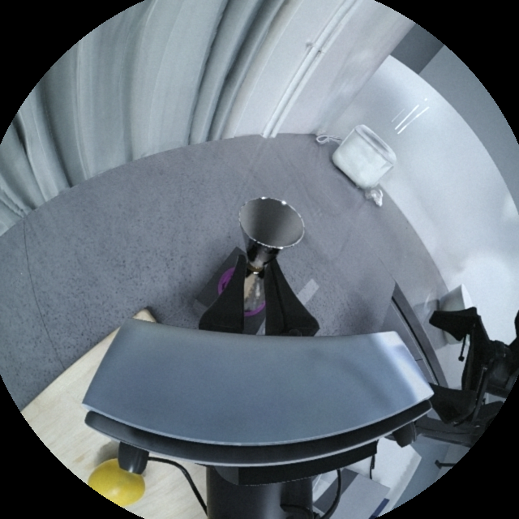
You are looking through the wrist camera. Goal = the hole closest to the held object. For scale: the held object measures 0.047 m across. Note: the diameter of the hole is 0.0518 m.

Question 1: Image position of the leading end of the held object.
(245, 291)

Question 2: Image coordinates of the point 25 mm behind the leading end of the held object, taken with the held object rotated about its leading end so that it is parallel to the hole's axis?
(253, 283)

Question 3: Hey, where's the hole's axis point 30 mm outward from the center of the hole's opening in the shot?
(253, 281)

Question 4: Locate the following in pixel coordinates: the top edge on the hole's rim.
(244, 270)

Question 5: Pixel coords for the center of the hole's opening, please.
(243, 290)

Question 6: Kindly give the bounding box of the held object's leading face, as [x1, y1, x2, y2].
[224, 272, 266, 311]

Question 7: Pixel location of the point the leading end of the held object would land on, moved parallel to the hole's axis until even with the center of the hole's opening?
(241, 294)

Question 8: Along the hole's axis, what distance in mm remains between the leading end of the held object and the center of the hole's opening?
Hard to tell at this size: about 0 to 21 mm. A closer look would settle it.

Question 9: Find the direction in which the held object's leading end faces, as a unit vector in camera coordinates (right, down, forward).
[-0.20, 0.52, 0.83]

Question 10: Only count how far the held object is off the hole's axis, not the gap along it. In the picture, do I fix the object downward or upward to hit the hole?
Fix it upward in the picture.

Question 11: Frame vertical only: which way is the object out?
Toward the bottom

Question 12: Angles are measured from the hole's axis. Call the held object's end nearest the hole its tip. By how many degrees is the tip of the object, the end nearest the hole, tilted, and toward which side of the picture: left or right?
11° to the right

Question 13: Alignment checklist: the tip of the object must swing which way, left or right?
left

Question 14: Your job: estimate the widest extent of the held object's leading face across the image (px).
43

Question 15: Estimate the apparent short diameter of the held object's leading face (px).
39

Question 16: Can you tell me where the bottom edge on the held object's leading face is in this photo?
(245, 311)

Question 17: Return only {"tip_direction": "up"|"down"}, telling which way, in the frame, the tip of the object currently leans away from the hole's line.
{"tip_direction": "down"}

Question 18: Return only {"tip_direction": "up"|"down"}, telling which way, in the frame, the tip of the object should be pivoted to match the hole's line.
{"tip_direction": "up"}

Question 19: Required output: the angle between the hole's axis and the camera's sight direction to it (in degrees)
26

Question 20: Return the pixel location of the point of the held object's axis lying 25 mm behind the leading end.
(249, 281)
